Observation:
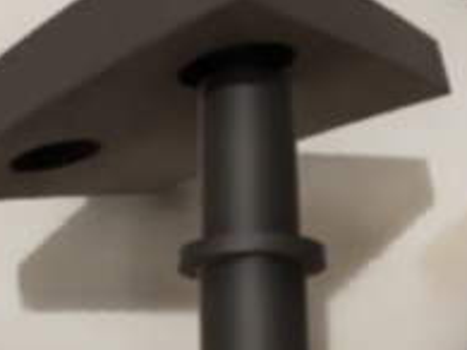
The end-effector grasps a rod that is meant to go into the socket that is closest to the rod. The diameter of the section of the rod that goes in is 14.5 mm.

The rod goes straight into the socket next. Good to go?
Not yet. Tilt the rod's rear end 9.9° right and 10.8° away from the camera, pivoting on its leading end. Then push it straight in.
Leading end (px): (246, 88)
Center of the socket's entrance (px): (237, 66)
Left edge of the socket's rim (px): (178, 80)
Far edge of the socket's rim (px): (241, 84)
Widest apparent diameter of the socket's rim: 122 px
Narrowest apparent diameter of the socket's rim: 39 px
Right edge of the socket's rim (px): (297, 53)
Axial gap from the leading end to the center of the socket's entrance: 4.2 mm
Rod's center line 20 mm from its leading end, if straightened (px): (274, 209)
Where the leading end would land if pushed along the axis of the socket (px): (240, 64)
